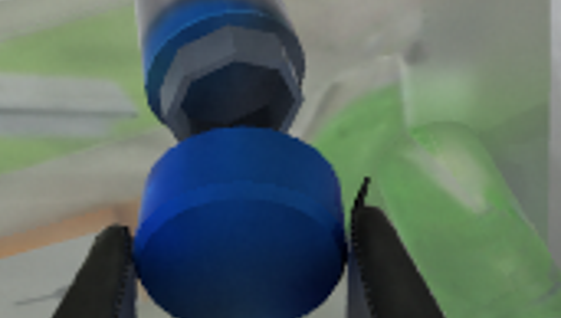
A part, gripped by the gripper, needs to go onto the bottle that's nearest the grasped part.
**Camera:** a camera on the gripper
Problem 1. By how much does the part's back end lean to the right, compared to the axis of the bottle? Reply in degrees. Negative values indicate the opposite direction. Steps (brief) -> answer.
Leading end at (242, 201)
10 mm back along its center line: (240, 270)
If it were straight, that would be at (258, 269)
The difference has a component of 17.5 px to the left
At about 8.58 px/mm, that's 17.5 / 8.58 = 2.0 mm
Its back end leans asin(2.0 / 10) = 12° that way, so its leading end points to the right
Answer: -12
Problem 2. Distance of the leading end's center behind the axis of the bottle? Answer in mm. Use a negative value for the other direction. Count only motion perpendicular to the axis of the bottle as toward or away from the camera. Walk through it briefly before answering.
Leading end at (242, 201), bottle at (235, 109)
Gap along the axis ≈ 14.6 mm
Pushed straight on, it lands at (223, 120)
Its miss has a component of 7.0 px away from the viewer
Scale that way ≈ 5.03 px/mm
Offset = 7.0 / 5.03 = 1.4 mm
Answer: 1.4
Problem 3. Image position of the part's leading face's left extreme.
(144, 214)
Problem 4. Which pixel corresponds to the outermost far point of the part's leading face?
(258, 266)
